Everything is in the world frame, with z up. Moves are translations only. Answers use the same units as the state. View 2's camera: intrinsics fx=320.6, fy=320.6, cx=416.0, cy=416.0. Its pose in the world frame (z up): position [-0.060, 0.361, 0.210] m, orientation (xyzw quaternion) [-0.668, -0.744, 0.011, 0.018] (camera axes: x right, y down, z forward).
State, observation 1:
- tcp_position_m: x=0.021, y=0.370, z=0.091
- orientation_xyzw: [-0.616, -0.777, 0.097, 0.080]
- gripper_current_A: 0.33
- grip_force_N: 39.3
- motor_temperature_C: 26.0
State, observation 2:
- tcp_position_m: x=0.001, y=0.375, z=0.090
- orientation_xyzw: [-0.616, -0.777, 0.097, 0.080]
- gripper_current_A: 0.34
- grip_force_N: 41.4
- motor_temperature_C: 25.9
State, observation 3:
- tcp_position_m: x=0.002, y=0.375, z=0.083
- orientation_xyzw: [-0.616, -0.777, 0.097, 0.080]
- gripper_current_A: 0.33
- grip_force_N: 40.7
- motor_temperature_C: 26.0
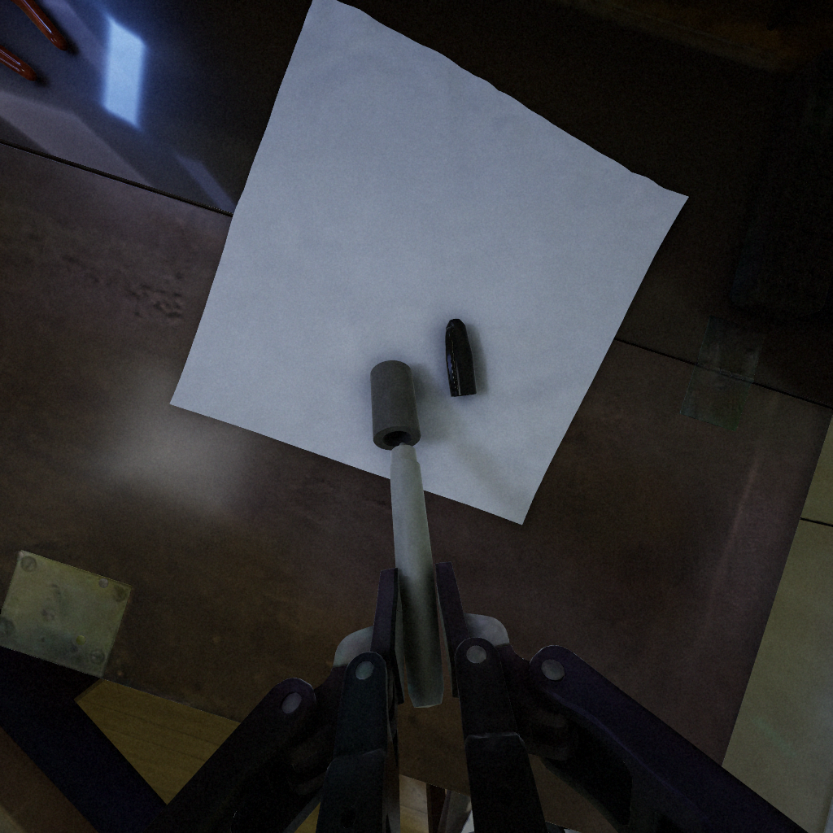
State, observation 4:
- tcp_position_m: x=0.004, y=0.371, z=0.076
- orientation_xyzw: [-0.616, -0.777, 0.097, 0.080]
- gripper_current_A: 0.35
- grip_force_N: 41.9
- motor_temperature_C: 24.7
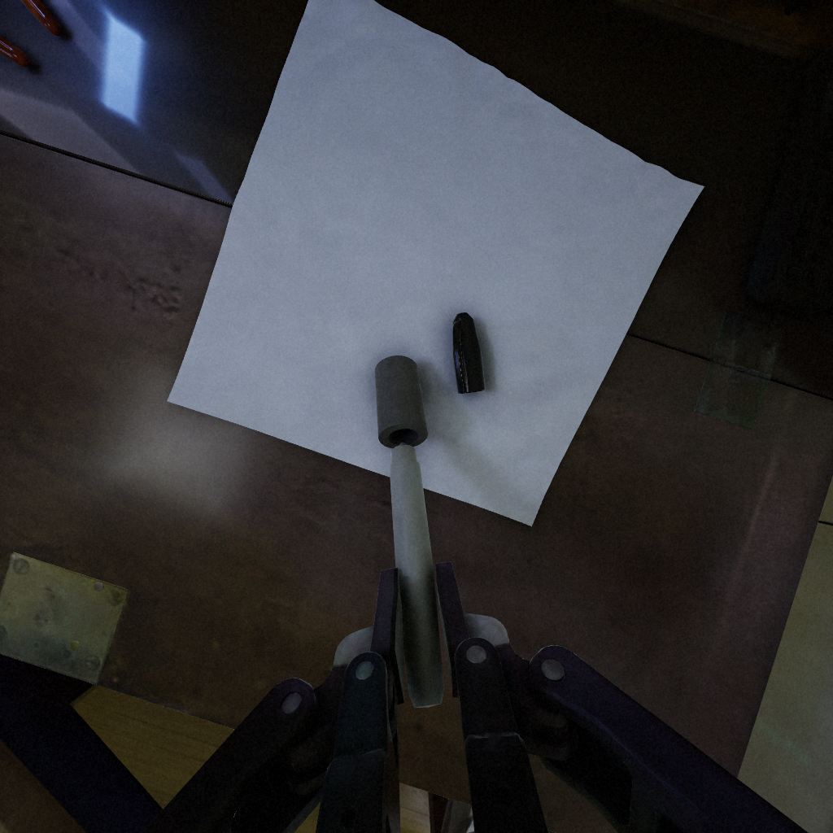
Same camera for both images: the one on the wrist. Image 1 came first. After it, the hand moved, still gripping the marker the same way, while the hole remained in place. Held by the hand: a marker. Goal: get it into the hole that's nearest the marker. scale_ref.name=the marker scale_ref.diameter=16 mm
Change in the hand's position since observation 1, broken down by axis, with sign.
x=-0.017, y=0.001, z=-0.015
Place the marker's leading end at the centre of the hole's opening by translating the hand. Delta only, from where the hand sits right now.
x=-0.003, y=0.000, z=0.002
